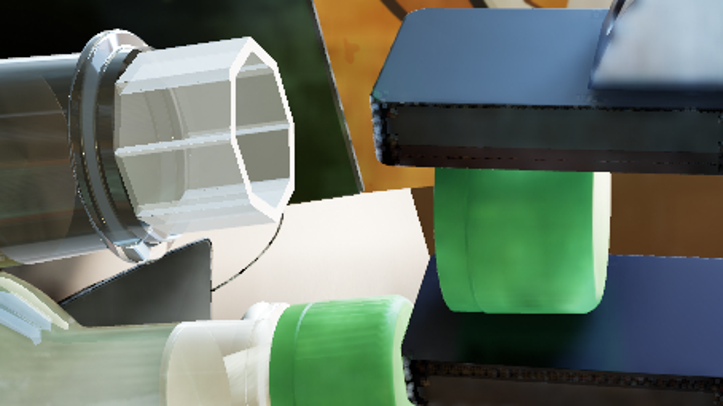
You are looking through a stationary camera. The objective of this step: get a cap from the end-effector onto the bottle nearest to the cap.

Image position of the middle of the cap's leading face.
(454, 199)

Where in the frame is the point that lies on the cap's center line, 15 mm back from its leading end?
(584, 201)

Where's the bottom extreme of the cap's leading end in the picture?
(454, 310)

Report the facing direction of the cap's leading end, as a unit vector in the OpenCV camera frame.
[-0.98, -0.02, 0.20]

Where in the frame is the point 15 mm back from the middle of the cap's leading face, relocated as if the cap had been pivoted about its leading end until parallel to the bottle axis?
(582, 184)

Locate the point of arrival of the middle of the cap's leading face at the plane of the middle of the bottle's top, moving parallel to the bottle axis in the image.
(311, 216)

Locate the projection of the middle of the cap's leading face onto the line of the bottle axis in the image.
(416, 109)

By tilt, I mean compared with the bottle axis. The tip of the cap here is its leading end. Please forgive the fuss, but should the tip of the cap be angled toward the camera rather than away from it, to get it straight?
No

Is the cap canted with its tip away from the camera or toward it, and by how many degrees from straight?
Tip toward the camera, 3°

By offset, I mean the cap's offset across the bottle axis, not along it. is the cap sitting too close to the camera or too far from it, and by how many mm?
too far from the camera, 12 mm

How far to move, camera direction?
12 mm toward the camera.

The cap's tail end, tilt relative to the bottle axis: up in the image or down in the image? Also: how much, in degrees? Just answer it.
Down, 7 degrees
